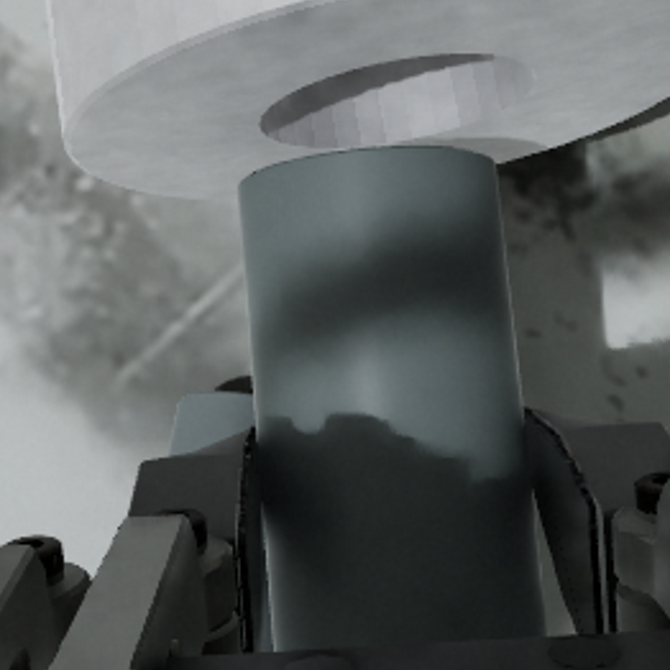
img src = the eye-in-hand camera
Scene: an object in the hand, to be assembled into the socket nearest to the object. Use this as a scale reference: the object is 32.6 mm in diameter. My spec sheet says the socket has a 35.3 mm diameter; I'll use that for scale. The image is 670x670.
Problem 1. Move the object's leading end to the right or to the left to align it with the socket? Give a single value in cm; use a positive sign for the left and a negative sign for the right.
-0.56

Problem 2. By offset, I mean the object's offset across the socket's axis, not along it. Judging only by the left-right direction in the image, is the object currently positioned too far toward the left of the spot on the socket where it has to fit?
Yes

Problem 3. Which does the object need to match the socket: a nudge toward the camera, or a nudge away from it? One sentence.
It needs a nudge toward the camera.

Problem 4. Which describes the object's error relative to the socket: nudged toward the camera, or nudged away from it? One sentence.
It's nudged away from the camera.

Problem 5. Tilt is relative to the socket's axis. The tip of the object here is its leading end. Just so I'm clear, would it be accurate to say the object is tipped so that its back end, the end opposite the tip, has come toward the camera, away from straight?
No

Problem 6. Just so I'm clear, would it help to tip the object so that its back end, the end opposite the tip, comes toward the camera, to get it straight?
Yes
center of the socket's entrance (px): (397, 103)
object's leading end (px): (365, 174)
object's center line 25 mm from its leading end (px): (384, 372)
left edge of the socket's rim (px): (260, 128)
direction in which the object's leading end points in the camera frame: [-0.08, -0.97, 0.23]
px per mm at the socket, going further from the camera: 2.3
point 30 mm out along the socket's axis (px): (440, 335)
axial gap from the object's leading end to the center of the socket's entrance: 0.79 cm
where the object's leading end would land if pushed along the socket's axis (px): (355, 116)
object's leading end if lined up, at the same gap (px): (408, 162)
